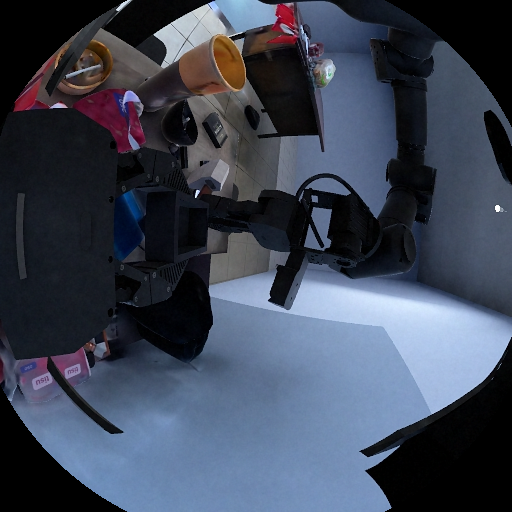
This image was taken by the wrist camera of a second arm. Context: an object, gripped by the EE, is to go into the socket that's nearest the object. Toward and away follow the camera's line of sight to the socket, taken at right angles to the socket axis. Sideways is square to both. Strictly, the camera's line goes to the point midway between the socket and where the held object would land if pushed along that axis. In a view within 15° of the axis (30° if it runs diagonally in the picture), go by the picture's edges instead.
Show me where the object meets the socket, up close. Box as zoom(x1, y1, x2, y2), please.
zoom(160, 130, 260, 230)
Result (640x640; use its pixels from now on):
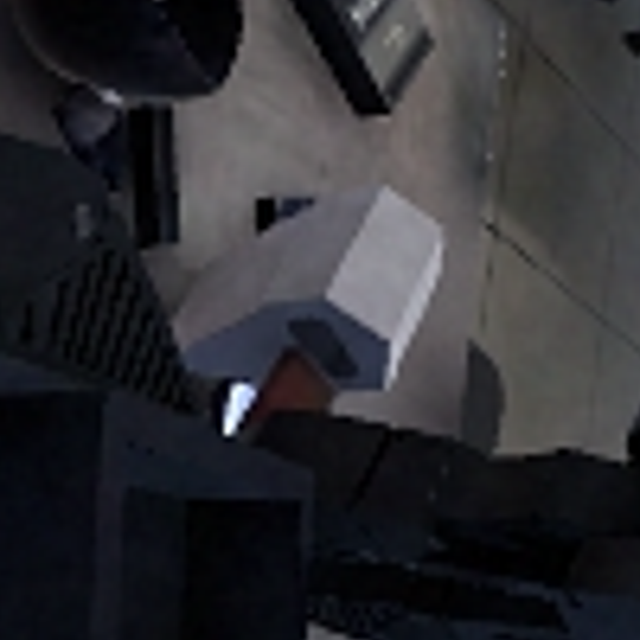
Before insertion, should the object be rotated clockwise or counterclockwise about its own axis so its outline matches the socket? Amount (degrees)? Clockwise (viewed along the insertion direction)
Can't tell exactly from this view: somewhere between 12.0 degrees clockwise and 23.0 degrees counterclockwise. I'd look again from closer, or from another side.
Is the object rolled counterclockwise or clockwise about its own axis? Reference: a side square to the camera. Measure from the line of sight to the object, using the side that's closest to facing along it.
clockwise
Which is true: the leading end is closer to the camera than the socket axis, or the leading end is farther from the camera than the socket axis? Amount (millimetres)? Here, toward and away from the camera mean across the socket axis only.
Can't tell exactly from this view: probably between 4.0 mm closer and 10.0 mm farther. I'd look again from closer, or from another side.
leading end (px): (313, 367)
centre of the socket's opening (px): (323, 348)
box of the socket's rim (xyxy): [286, 316, 359, 379]
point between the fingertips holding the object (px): (222, 524)
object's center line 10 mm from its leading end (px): (298, 392)
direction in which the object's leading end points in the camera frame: [0.35, -0.89, 0.28]
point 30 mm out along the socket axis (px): (287, 424)
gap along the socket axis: 7.7 mm
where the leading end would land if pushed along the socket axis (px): (322, 348)
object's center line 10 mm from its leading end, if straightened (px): (301, 392)
